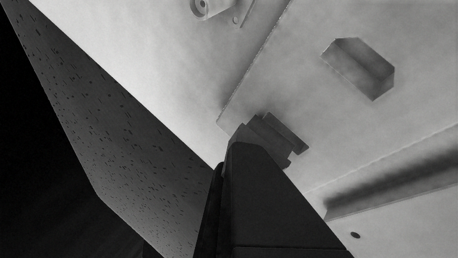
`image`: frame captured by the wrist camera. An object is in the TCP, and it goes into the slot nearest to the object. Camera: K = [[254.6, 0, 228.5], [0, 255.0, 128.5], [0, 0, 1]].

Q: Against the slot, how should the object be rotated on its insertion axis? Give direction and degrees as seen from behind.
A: Clockwise 3°
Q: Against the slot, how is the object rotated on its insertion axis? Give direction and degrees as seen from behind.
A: Anticlockwise 3°
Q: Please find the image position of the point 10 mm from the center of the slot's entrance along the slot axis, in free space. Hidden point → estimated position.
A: [270, 150]
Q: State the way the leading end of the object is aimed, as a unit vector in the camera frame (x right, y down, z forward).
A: [0.51, -0.53, 0.68]
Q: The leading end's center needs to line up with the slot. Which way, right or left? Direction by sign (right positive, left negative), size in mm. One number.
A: 4
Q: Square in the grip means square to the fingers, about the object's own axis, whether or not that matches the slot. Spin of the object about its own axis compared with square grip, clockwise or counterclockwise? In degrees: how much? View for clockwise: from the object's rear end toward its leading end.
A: clockwise, 1 degree
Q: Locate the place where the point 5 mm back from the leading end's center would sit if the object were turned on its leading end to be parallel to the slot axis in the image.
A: [264, 142]
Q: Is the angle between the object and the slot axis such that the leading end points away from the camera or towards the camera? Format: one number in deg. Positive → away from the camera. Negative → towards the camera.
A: 6
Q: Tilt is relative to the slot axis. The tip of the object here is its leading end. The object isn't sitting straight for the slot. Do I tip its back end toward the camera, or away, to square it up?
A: Away
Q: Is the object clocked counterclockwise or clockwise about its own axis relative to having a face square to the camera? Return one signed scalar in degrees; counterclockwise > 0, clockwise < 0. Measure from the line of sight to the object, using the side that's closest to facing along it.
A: -4
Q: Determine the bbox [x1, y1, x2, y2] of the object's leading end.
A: [247, 114, 295, 154]
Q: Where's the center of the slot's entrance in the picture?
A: [283, 134]
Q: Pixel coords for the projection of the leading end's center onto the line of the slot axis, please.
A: [281, 136]
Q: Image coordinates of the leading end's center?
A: [270, 134]
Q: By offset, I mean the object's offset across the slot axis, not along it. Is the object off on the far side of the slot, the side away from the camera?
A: Yes
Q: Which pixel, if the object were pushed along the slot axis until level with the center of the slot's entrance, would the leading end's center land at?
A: [272, 131]
